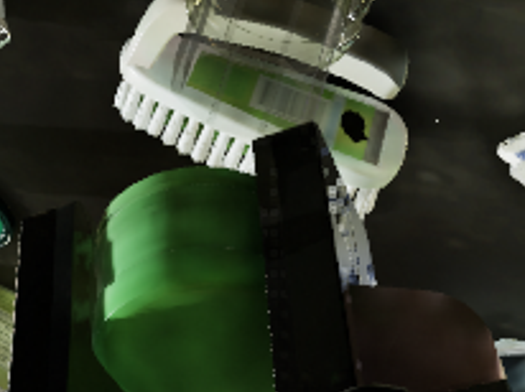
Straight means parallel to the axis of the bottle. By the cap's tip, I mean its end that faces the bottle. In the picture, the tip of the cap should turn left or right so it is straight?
right

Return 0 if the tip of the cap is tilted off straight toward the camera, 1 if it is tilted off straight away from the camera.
1

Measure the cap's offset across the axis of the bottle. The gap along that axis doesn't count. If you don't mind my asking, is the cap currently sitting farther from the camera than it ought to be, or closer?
farther

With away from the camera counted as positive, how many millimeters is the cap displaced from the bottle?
2 mm
